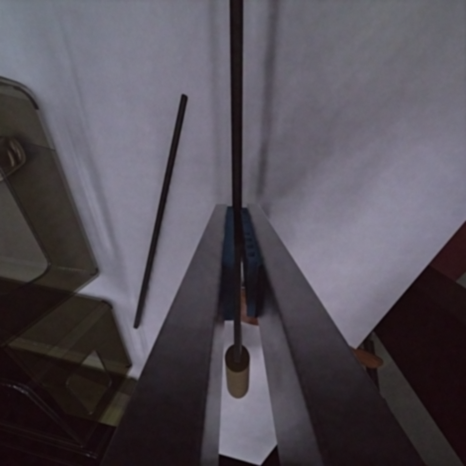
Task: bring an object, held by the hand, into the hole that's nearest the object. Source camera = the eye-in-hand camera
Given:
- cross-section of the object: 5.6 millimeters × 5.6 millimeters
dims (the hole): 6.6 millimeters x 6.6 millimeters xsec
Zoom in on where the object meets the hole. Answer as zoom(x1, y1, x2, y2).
zoom(180, 310, 280, 410)
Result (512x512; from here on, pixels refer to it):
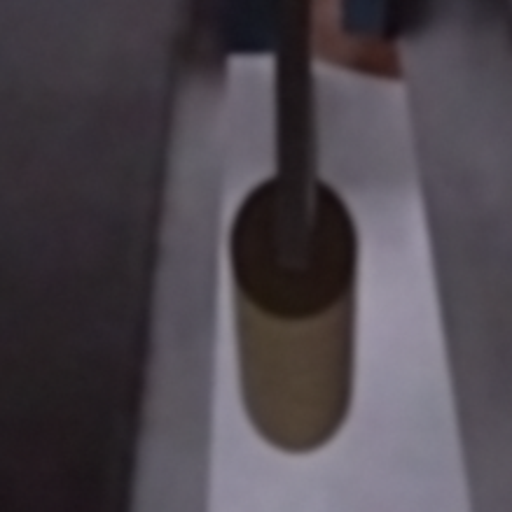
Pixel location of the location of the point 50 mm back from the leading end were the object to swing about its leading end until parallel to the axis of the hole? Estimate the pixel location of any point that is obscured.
(290, 53)
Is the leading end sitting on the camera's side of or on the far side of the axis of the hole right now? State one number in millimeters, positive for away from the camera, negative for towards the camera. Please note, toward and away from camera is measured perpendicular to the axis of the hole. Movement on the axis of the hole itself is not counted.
-2
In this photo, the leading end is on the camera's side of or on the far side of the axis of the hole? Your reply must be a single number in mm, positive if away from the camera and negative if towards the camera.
-2
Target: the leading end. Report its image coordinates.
(294, 248)
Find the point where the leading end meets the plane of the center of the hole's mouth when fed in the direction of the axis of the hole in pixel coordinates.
(294, 254)
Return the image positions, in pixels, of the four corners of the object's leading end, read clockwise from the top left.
(280, 227), (312, 232), (309, 270), (276, 265)
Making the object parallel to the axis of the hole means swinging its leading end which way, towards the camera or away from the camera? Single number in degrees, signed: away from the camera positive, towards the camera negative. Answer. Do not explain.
-1.0
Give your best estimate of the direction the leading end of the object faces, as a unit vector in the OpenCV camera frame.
[0.01, 0.90, 0.44]
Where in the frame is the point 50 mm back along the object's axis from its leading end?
(294, 59)
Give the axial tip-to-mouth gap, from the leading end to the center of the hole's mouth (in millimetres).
2 mm
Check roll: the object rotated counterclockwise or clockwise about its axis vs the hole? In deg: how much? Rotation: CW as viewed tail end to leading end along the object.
Clockwise, 2.3 degrees
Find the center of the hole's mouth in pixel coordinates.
(293, 240)
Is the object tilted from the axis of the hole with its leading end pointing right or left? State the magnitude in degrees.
Left, 0.6 degrees
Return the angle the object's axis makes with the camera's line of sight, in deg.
24.8 degrees
